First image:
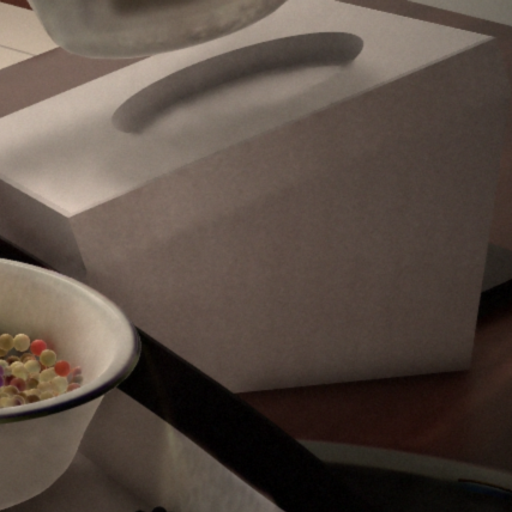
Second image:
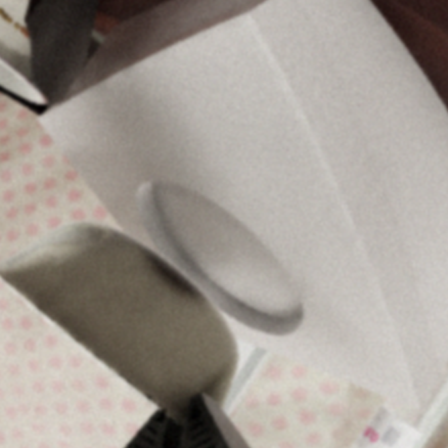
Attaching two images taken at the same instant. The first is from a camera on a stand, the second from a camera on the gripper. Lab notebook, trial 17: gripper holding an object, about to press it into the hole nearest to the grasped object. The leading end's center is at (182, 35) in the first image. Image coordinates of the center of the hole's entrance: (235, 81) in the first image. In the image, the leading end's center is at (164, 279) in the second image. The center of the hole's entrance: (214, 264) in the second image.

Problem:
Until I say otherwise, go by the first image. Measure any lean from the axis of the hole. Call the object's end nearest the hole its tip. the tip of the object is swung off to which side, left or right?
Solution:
left
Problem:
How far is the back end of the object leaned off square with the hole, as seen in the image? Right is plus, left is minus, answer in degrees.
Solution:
4°
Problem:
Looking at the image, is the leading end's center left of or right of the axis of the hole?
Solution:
left
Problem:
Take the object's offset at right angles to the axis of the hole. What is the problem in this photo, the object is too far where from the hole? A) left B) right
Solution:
A
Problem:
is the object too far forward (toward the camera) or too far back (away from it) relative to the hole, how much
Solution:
too far forward, 3.6 mm
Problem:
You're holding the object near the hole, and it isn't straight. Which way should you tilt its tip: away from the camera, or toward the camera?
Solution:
away
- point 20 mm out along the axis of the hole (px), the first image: (217, 25)
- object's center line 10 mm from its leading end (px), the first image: (175, 6)
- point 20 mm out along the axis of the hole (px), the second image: (182, 298)
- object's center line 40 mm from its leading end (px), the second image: (98, 360)
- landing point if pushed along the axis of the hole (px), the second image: (199, 242)
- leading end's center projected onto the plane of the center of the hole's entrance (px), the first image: (201, 95)
